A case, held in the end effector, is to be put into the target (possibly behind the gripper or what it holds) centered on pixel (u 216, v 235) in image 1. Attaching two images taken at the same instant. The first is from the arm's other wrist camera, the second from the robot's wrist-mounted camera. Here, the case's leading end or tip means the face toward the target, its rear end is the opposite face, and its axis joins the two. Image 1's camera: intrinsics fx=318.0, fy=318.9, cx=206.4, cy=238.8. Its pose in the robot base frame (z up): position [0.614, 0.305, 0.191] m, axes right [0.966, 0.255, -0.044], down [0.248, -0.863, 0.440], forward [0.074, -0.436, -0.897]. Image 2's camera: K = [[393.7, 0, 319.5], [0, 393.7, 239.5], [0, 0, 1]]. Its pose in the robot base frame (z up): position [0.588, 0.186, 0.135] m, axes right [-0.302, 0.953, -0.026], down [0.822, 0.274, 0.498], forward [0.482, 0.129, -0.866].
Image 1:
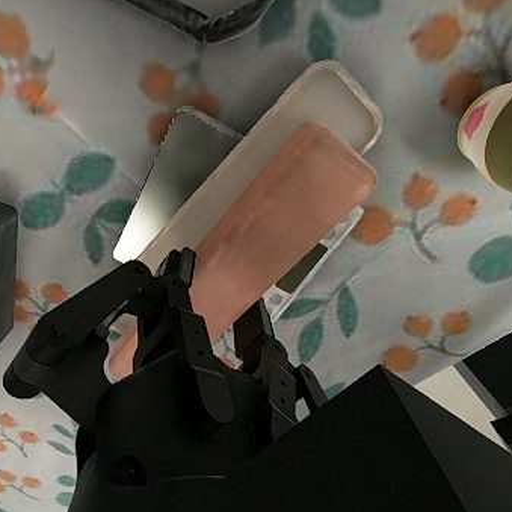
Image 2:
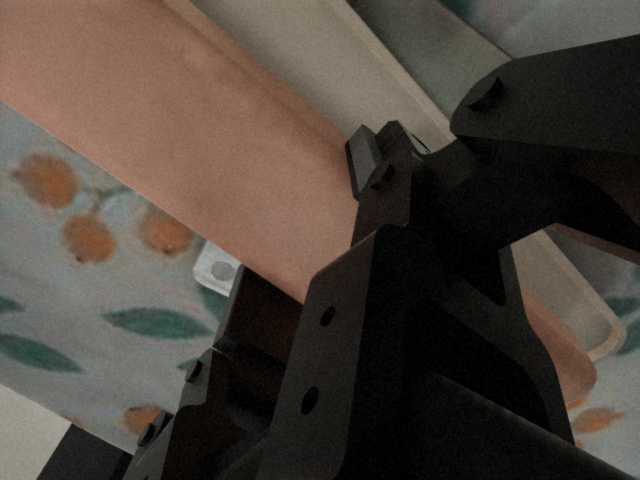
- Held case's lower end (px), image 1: (217, 276)
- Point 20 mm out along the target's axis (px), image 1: (215, 251)
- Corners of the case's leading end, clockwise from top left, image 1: (310, 111), (374, 169), (160, 378), (108, 350)
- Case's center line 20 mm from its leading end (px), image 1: (216, 297)
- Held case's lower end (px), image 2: (330, 218)
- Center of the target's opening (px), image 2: (412, 212)
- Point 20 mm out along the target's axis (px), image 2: (425, 244)
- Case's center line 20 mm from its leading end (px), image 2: (328, 251)
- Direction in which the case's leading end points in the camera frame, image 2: [0.06, -0.49, 0.87]
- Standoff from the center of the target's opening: 4 mm
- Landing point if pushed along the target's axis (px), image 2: (330, 211)
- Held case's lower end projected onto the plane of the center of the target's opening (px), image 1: (217, 272)
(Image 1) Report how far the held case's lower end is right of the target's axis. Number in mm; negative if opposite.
2
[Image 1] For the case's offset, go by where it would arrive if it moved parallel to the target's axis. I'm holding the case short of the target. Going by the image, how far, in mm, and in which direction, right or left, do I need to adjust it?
2 mm, left
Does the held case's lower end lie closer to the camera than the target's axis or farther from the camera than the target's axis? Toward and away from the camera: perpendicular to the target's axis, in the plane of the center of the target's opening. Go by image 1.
Farther
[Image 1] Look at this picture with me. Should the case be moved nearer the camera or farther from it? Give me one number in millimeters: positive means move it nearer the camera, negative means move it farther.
+26 mm
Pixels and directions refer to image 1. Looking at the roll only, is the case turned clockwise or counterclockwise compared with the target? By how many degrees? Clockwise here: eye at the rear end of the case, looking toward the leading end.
Counterclockwise, 5°
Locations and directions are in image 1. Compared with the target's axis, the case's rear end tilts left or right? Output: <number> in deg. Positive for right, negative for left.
-1
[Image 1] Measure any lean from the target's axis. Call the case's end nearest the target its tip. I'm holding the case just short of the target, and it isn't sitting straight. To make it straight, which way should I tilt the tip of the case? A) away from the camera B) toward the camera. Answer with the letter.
A
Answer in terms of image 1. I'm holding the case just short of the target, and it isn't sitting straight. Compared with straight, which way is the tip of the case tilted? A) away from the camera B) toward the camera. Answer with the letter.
B
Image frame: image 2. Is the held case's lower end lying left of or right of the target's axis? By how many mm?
Left, 25 mm
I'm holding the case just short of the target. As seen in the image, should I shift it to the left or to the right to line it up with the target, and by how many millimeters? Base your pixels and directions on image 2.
To the right, 25 mm
